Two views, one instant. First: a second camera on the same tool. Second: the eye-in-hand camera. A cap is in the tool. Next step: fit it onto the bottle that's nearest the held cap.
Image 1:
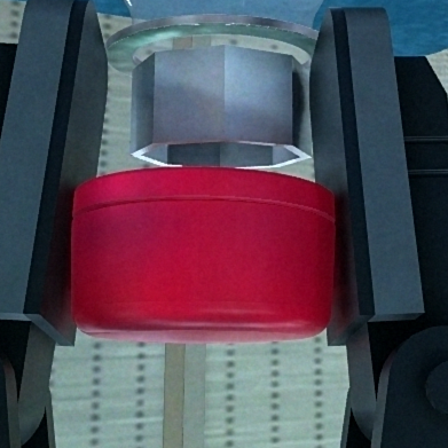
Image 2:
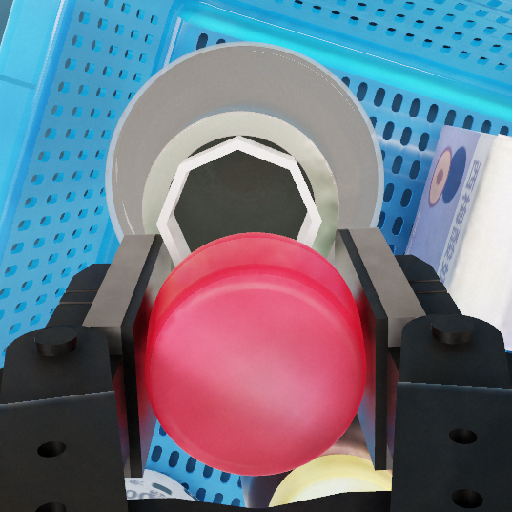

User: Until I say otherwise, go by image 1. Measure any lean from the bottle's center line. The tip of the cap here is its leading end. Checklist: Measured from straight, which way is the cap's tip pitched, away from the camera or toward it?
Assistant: The tip is pitched 6° away from the camera.
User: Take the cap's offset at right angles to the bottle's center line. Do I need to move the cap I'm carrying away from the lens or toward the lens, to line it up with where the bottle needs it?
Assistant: I need to move it away from the lens.
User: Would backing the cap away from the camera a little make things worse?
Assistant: No
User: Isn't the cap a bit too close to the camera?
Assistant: Yes
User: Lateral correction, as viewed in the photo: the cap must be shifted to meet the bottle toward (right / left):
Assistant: Right
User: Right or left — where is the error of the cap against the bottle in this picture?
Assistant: Left
